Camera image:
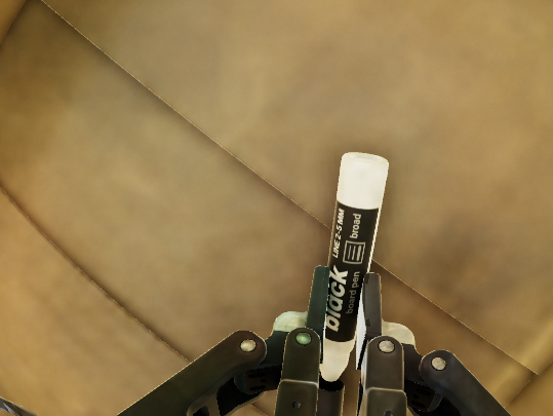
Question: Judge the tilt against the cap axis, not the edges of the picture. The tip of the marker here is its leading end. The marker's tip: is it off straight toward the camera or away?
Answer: Away, by 14°.

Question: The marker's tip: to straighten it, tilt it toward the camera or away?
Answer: Toward, by 14°.

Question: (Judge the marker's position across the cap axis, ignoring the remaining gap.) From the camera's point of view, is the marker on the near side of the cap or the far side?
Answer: The far side.
